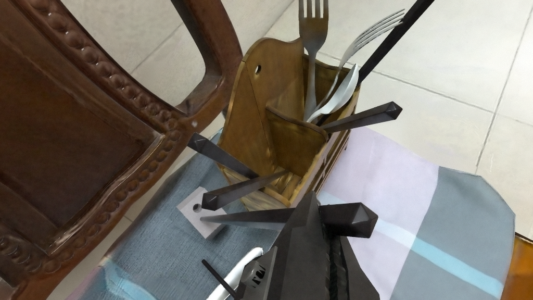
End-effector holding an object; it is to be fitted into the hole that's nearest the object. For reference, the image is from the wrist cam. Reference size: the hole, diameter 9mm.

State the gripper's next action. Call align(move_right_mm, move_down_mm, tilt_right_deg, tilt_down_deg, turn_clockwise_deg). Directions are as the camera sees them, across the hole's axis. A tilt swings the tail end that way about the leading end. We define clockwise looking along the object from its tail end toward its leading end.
align(-3.8, -10.2, 1, 9, 0)
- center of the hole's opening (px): (197, 208)
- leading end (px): (201, 219)
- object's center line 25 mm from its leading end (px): (206, 219)
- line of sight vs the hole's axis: 12.7 deg
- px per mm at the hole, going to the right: 1.0
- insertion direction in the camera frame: [-0.39, 0.05, 0.92]
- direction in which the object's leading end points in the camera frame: [-0.37, 0.21, 0.91]
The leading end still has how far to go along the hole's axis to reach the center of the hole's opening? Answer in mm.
Unclear when looking along the axis: about 0 to 13 mm. A look from the side would help.
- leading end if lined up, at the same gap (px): (198, 208)
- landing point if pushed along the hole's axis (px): (201, 218)
